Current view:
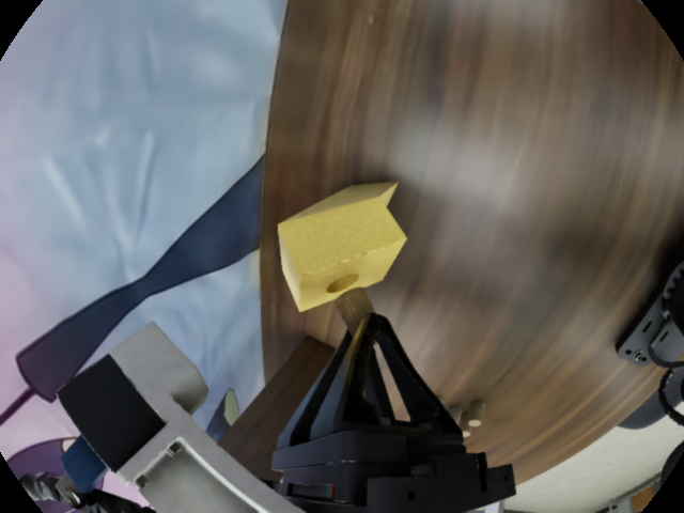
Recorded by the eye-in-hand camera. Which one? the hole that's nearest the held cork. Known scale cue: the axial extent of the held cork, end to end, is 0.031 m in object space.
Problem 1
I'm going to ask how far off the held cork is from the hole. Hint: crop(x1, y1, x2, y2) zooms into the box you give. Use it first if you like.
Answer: crop(270, 240, 380, 350)
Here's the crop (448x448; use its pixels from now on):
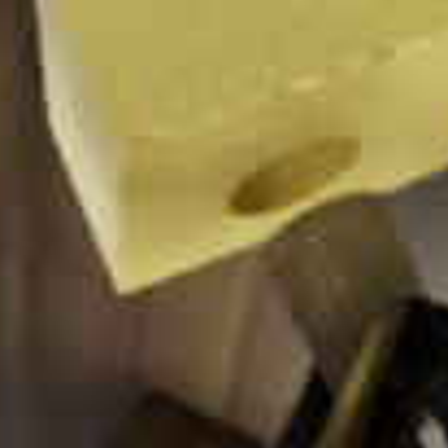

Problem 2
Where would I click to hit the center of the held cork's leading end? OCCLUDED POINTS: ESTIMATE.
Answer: x=322, y=231

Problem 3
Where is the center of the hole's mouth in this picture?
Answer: x=295, y=177

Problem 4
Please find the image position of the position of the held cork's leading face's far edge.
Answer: x=333, y=253

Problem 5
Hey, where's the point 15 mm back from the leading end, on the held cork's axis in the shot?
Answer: x=368, y=321

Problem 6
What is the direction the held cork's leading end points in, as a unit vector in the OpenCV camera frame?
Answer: [-0.41, -0.77, 0.48]

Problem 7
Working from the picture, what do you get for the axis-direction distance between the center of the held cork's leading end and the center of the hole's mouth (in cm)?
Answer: 1.35 cm

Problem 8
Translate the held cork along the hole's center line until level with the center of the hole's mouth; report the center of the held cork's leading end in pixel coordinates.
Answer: x=282, y=152

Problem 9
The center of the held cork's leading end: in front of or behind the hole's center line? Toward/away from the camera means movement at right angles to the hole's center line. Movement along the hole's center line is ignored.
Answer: In front

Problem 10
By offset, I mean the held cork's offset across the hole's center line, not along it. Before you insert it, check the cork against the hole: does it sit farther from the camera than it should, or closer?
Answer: Closer

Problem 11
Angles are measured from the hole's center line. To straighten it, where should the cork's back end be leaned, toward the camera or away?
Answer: It should be leaned away from the camera.

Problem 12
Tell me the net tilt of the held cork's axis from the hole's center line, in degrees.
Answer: 5 degrees
